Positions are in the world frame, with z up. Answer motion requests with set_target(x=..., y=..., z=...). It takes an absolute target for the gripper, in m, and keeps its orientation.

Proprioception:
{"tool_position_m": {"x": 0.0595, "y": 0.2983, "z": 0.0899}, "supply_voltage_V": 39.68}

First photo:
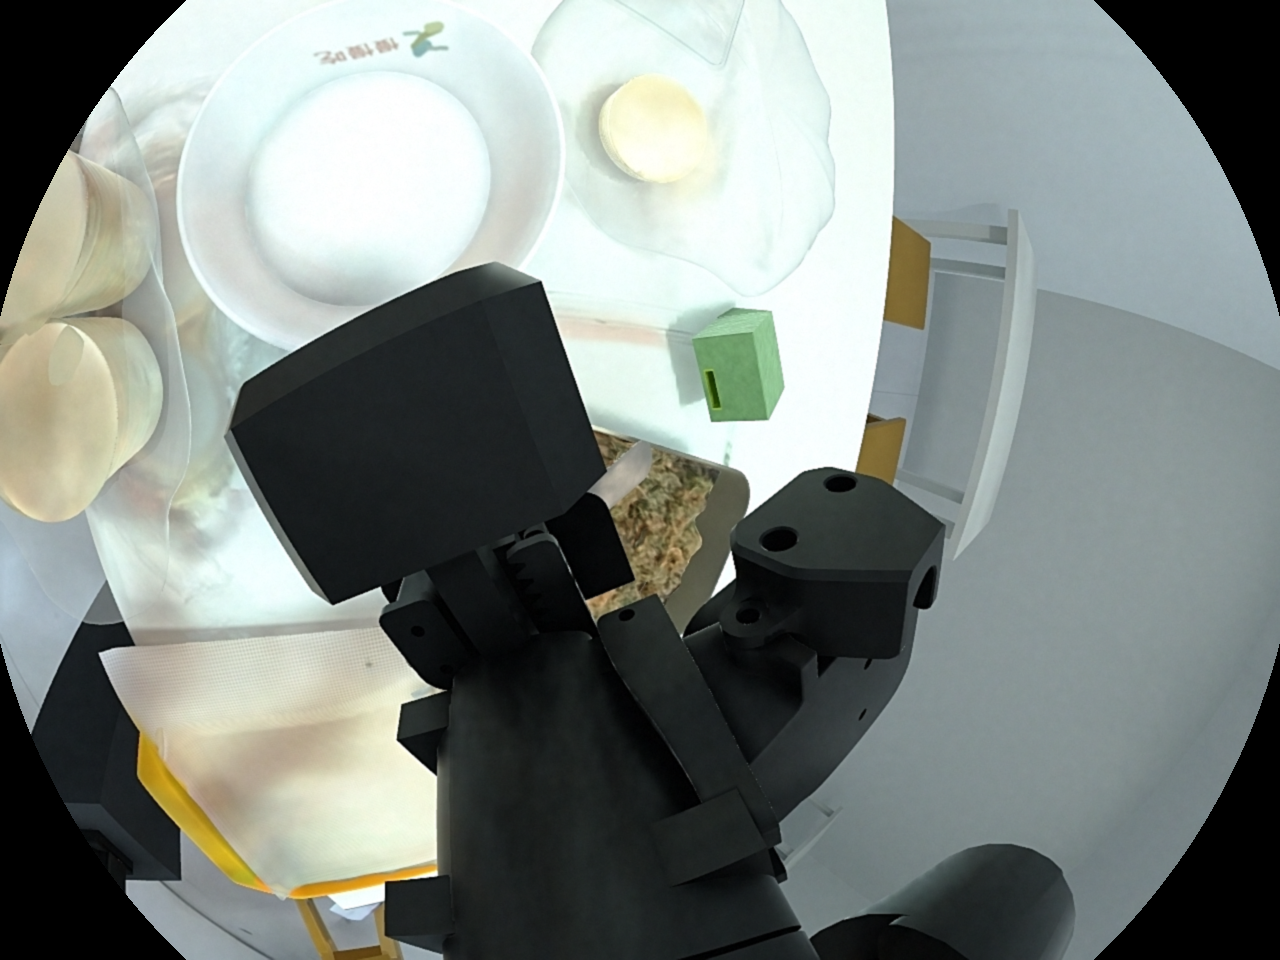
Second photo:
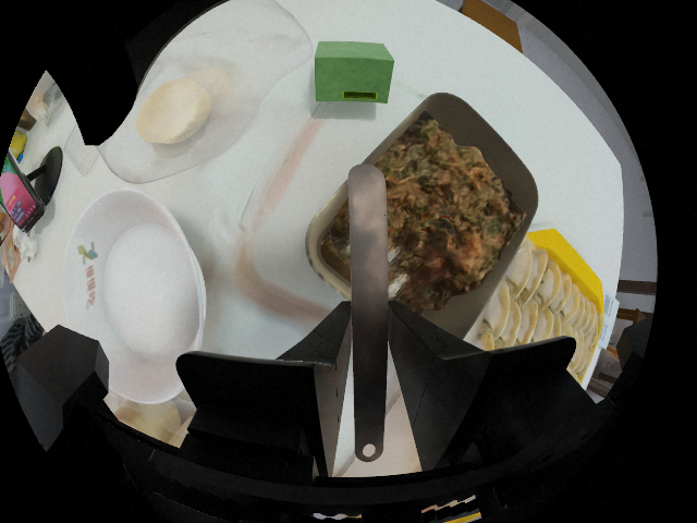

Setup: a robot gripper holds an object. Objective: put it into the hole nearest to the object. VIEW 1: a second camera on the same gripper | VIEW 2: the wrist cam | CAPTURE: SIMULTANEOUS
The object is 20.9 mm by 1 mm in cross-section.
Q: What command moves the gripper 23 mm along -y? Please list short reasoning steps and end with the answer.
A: Now at {"x": 0.0595, "y": 0.2983, "z": 0.0899}
Move by {"x": 0.0000, "y": -0.0230, "z": 0.0000}
x: 0.0595 + 0.0000 = 0.0595
y: 0.2983 - 0.0230 = 0.2753
z: 0.0899 + 0.0000 = 0.0899
Final answer: set_target(x=0.0595, y=0.2753, z=0.0899)

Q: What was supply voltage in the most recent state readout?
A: 39.68 V
